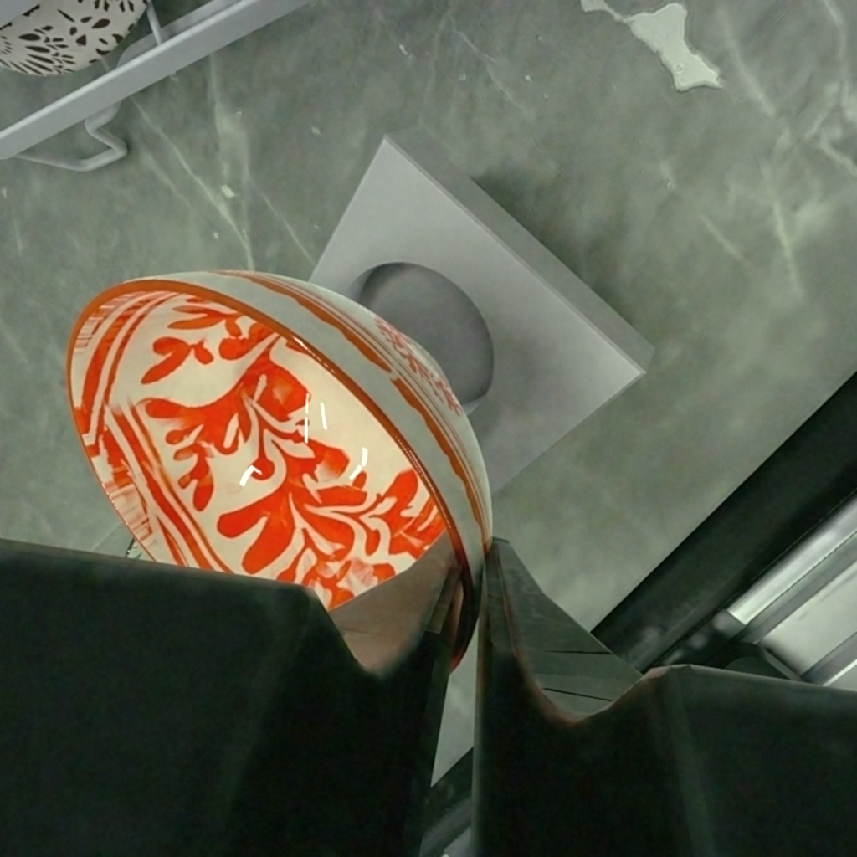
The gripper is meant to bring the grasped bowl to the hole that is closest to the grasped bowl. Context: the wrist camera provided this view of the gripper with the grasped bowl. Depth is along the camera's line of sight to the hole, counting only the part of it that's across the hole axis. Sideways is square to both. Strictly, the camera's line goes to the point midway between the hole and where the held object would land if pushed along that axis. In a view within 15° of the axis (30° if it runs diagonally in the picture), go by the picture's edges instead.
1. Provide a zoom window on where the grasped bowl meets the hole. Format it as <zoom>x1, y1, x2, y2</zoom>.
<zoom>120, 200, 530, 610</zoom>
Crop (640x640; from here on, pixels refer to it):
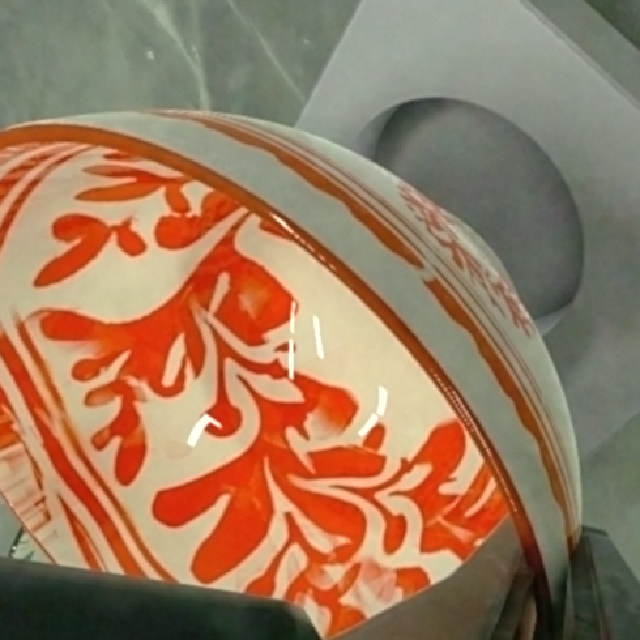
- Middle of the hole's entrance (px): (455, 233)
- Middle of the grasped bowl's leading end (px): (419, 304)
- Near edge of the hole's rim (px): (543, 149)
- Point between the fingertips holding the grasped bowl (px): (557, 514)
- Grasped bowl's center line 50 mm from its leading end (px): (257, 450)
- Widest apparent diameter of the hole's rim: 275 px
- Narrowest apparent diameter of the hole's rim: 220 px
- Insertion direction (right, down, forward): [0.43, -0.50, 0.76]
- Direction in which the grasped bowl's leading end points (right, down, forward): [0.47, -0.51, 0.73]
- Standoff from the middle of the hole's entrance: 0.83 cm
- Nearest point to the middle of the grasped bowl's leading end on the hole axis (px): (435, 250)
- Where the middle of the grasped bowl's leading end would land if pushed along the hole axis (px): (438, 286)
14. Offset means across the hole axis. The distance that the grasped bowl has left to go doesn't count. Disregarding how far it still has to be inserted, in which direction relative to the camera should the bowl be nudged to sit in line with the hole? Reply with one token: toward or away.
toward
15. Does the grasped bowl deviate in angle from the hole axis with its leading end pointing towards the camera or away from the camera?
Towards
